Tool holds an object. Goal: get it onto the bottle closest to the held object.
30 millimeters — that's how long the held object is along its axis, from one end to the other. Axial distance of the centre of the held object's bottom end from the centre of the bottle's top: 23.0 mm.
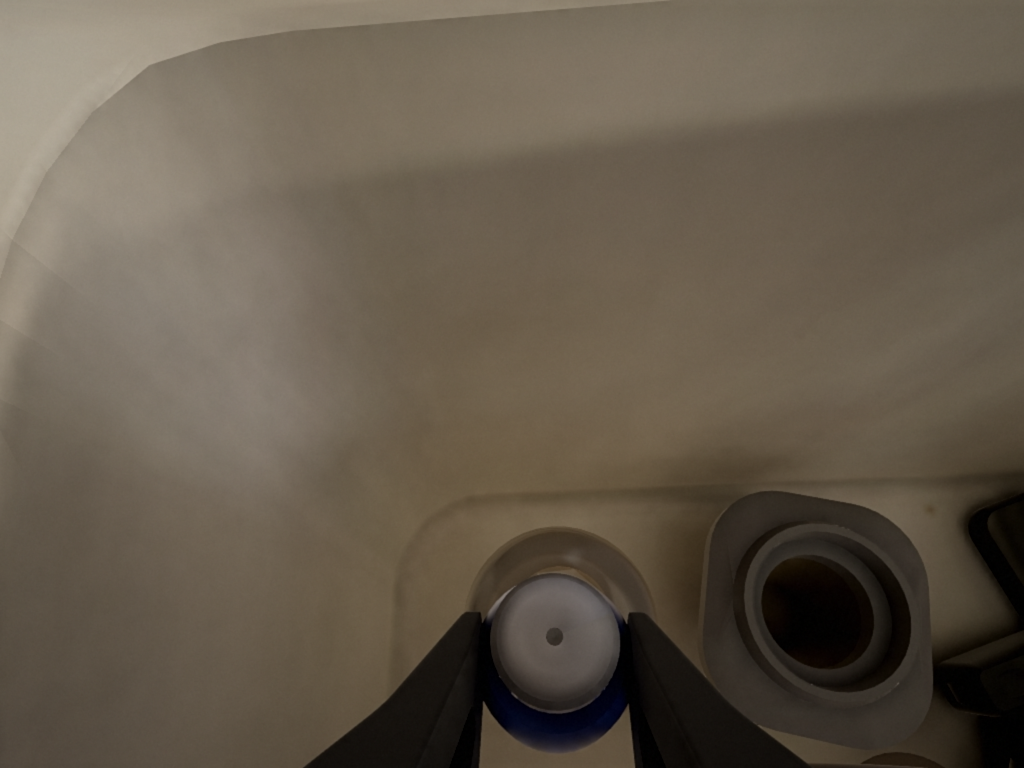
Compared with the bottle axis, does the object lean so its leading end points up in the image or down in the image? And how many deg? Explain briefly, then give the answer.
Leading end at (554, 669)
30 mm back along its center line: (554, 636)
If it were straight, that would be at (555, 675)
The difference has a component of 39.3 px up in the image
At about 7.85 px/mm, that's 39.3 / 7.85 = 5.0 mm
Its upper end leans asin(5.0 / 30) = 10° that way, so its leading end points down in the image
Answer: 10° down

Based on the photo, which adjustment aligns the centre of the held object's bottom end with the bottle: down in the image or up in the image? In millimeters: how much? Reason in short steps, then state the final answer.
Leading end at (554, 669), bottle at (561, 617)
Gap along the axis ≈ 23.0 mm
Pushed straight on, it lands at (554, 665)
Its miss has a component of 48.6 px down in the image
Scale that way ≈ 4.97 px/mm
Offset = 48.6 / 4.97 = 9.8 mm
Answer: 9.8 mm up

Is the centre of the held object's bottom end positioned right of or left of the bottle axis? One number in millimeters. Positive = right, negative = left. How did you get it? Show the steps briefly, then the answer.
Leading end at (554, 669), bottle at (561, 617)
Gap along the axis ≈ 23.0 mm
Pushed straight on, it lands at (554, 665)
Its miss has a component of 7.8 px left
Scale that way ≈ 4.6 px/mm
Offset = 7.8 / 4.6 = 1.7 mm
Answer: -1.7

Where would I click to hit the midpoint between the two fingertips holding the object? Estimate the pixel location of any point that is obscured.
(554, 640)

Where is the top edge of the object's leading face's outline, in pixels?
(553, 594)

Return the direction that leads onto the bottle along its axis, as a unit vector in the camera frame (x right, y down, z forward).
[0.06, 0.39, 0.92]

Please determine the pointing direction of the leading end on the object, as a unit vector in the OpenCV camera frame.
[0.06, 0.53, 0.84]
